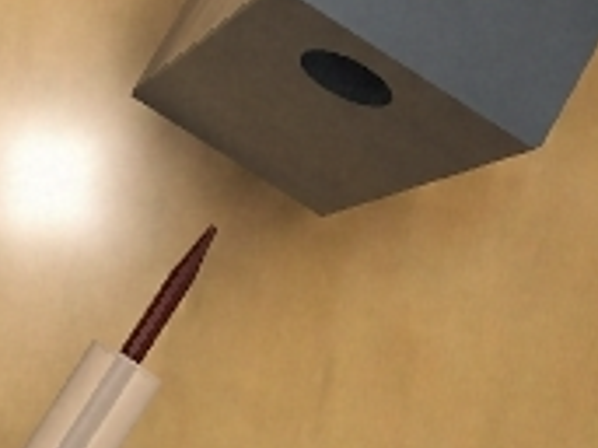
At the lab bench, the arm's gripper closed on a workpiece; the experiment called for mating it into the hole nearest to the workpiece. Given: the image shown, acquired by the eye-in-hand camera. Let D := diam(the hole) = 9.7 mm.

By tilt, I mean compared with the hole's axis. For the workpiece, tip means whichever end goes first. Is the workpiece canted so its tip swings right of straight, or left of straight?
Right
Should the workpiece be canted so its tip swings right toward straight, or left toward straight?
Left
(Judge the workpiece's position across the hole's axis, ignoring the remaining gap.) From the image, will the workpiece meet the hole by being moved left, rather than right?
No
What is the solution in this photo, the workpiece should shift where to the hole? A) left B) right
B
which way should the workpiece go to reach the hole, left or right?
right
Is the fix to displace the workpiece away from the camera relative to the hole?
No
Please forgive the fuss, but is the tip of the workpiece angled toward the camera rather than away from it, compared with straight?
Yes
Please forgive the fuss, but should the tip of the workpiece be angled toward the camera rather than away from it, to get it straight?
No
